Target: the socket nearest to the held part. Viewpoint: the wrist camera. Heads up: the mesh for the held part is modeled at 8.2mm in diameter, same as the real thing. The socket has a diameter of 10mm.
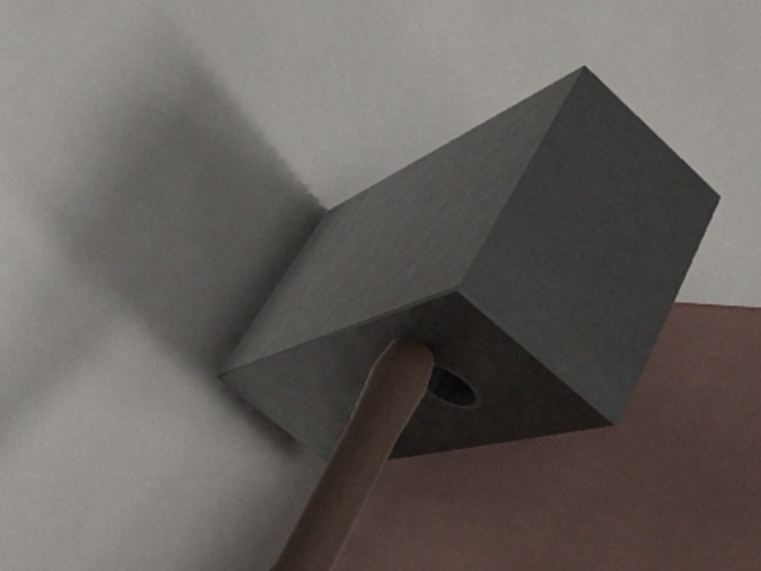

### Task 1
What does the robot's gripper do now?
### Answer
Swing the held part's back end 2° left and 10° to the far side, pivoting on its leading end. Move the held part 6.5 mm right and 7.2 mm to the far side. Then slide it straight in.

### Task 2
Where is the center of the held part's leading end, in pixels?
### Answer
(412, 353)

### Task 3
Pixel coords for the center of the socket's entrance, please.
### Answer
(445, 385)

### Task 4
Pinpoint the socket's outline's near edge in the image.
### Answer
(452, 373)

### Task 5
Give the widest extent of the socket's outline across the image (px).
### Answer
68

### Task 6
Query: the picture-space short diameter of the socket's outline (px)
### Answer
27

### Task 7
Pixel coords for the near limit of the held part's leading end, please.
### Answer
(418, 340)

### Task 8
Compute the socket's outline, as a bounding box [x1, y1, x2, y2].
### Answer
[415, 364, 475, 405]

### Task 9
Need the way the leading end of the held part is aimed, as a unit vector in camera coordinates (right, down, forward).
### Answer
[0.39, -0.68, 0.63]

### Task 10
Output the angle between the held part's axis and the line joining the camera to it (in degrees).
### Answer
56

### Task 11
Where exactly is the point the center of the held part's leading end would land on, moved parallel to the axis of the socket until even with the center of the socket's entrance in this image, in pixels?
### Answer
(416, 345)
